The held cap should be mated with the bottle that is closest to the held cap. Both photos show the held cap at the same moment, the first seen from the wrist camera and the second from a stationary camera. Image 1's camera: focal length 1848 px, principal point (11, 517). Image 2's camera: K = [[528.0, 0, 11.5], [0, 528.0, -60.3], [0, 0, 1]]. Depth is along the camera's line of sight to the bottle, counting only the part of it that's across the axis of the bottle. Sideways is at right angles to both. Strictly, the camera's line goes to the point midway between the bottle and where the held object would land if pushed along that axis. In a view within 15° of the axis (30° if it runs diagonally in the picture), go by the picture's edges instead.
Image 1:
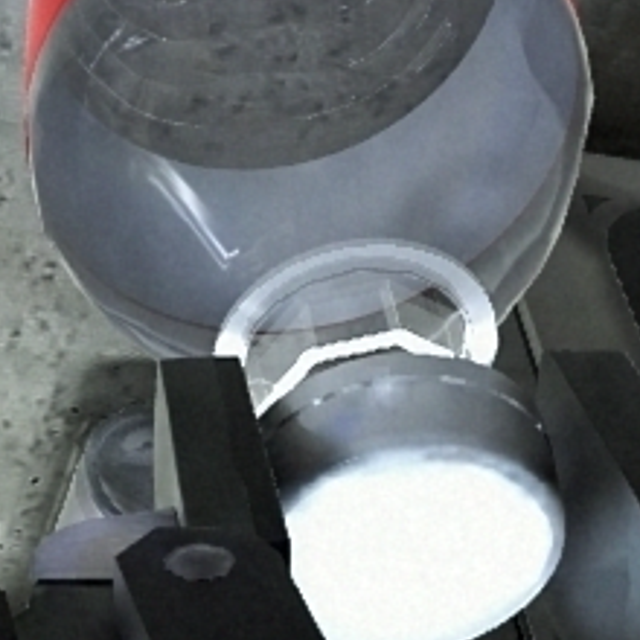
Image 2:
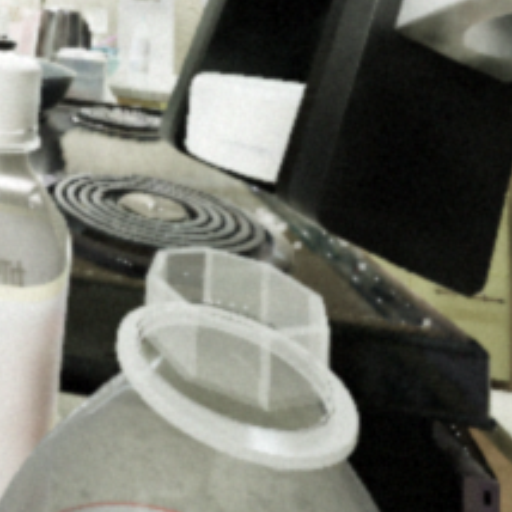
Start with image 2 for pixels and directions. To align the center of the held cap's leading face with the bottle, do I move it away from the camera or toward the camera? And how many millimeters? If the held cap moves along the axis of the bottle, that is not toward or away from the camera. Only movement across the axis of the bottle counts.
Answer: 6.1 mm toward

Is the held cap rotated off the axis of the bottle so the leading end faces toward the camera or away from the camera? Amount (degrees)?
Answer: 0.6° toward

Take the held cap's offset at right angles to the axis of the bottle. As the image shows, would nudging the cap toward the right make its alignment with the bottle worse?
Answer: Yes
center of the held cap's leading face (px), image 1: (386, 468)
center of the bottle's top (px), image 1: (369, 421)
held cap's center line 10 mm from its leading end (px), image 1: (404, 549)
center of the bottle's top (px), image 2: (233, 285)
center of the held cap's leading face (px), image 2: (288, 168)
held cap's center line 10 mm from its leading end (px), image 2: (291, 97)
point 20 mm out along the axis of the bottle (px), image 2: (241, 132)
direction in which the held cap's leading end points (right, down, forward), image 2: [-0.11, 0.99, -0.14]
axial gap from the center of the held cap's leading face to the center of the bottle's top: 15.3 mm
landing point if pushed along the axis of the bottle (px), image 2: (284, 281)
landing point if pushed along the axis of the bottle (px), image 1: (359, 356)
